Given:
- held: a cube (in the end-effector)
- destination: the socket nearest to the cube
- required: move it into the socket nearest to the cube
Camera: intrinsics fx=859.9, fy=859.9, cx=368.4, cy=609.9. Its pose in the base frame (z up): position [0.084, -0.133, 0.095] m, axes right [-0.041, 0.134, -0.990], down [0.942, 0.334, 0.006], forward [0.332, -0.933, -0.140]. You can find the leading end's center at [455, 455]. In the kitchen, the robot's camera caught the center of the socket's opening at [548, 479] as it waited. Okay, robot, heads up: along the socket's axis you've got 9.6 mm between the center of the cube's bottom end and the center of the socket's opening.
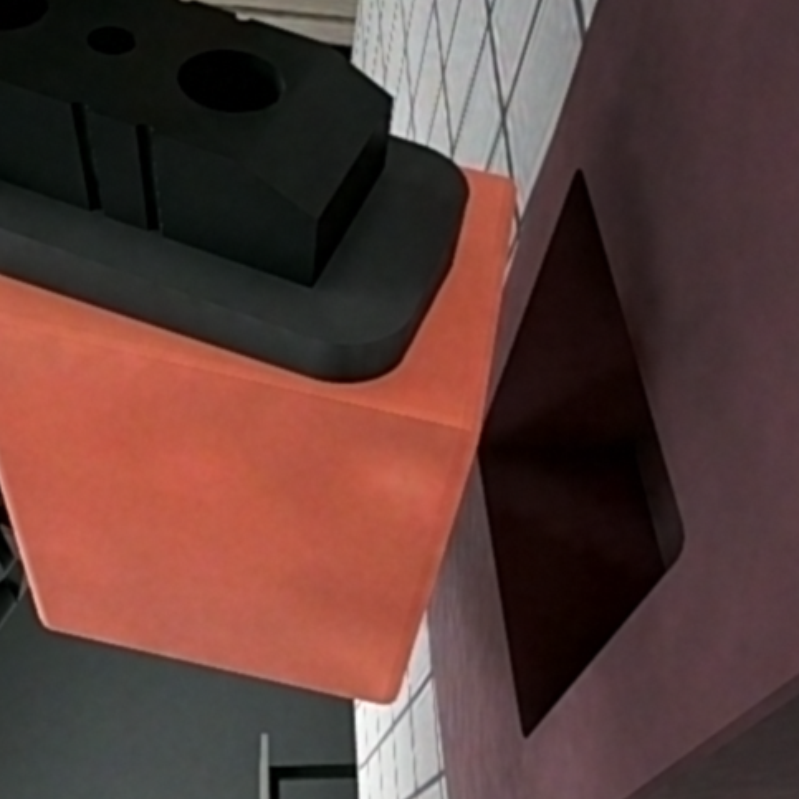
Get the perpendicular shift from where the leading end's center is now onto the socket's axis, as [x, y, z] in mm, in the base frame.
[2.4, -1.4, 0.0]

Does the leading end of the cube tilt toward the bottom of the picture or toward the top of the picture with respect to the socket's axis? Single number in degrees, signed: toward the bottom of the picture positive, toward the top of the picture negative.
11.7

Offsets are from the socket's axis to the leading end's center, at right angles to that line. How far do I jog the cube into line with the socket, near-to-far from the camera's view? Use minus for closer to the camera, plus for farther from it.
+1.7 mm

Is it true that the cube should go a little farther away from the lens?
Yes

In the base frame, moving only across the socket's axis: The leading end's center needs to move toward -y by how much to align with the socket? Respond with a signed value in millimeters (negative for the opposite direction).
1.4
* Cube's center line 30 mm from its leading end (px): [137, 382]

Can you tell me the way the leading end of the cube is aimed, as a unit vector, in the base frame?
[0.17, 0.21, -0.96]
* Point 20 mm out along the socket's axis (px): [340, 476]
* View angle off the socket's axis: 70.3°

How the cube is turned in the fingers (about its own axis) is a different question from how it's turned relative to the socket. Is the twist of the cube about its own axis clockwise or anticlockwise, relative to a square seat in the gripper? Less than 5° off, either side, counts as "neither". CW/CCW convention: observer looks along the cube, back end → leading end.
Anticlockwise

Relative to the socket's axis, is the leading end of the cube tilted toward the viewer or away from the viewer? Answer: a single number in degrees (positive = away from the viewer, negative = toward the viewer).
-10.4

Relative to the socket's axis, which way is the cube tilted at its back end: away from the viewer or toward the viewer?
Away

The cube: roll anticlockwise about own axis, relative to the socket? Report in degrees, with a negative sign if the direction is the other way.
8.5
